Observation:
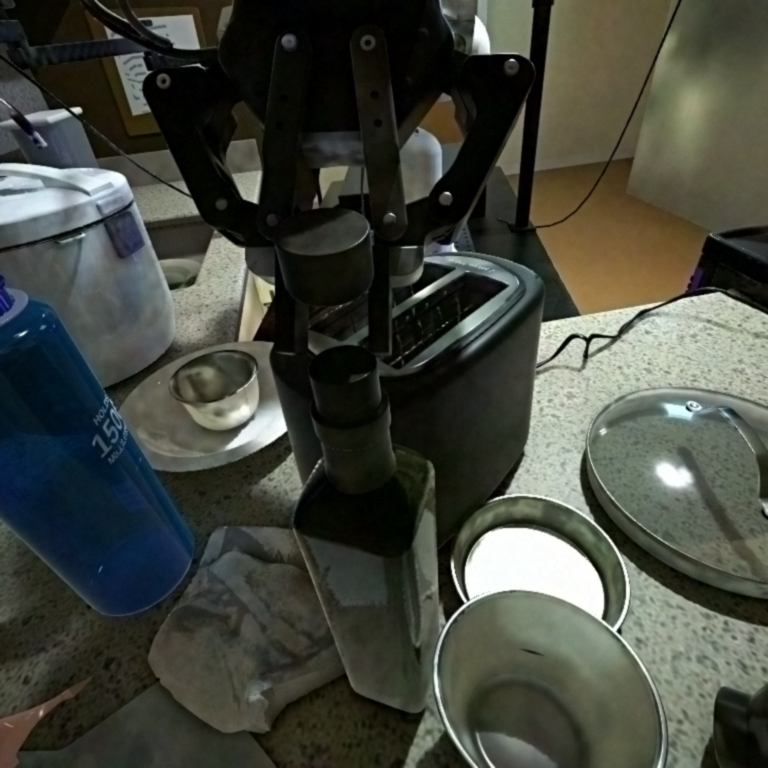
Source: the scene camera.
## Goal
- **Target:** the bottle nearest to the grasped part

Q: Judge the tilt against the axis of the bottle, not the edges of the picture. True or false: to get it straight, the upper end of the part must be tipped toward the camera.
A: False

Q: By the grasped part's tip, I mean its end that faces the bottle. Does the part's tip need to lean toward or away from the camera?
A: It needs to lean toward the camera.

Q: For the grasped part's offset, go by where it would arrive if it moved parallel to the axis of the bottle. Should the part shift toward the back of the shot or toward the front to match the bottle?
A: Toward the front

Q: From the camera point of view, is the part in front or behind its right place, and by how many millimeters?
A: Behind, 12 mm
